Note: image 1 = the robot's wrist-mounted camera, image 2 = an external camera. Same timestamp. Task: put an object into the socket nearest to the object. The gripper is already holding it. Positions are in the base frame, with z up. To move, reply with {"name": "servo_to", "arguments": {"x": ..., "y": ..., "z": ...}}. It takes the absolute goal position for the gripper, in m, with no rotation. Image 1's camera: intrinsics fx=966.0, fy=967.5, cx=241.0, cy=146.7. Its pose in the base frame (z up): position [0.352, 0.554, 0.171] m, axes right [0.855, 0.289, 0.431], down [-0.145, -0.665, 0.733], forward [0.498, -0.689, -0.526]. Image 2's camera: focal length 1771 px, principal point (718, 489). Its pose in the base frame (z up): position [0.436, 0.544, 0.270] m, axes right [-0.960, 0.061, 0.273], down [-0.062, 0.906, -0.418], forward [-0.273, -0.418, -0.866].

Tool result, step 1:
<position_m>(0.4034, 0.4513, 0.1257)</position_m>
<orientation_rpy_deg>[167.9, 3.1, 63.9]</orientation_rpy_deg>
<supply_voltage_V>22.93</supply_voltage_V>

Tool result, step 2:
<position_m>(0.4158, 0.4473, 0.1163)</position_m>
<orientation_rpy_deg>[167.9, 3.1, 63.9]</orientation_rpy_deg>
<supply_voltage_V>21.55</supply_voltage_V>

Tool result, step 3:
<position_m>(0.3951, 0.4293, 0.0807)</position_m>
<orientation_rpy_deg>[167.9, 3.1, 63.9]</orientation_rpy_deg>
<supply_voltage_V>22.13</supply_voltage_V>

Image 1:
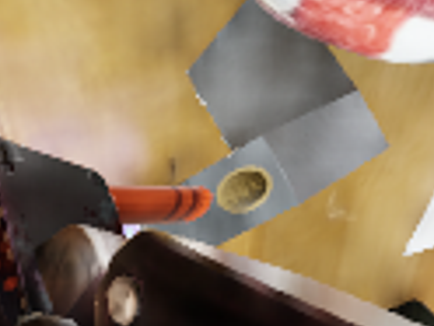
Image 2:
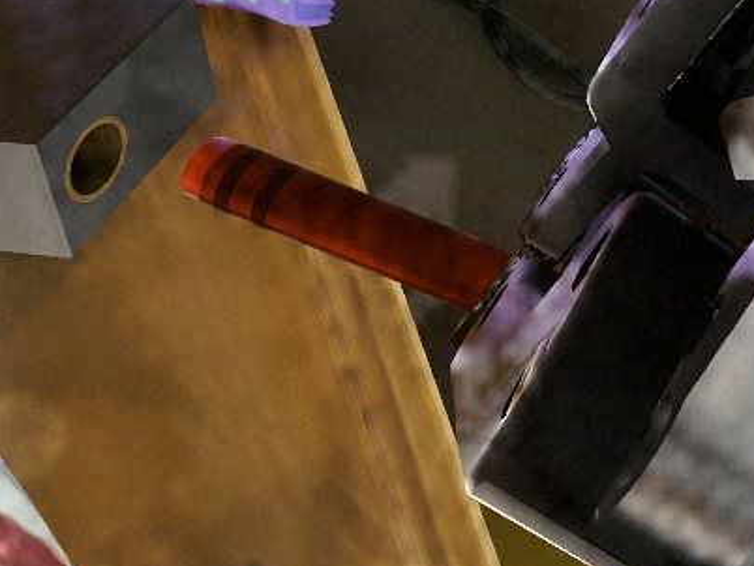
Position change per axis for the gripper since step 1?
(-0.0083, -0.0220, -0.0450)
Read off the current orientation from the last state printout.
[167.9, 3.1, 63.9]
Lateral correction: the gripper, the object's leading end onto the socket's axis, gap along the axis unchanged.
{"name": "servo_to", "arguments": {"x": 0.3976, "y": 0.4326, "z": 0.0843}}
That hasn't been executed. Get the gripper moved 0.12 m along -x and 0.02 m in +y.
{"name": "servo_to", "arguments": {"x": 0.2751, "y": 0.4493, "z": 0.0807}}
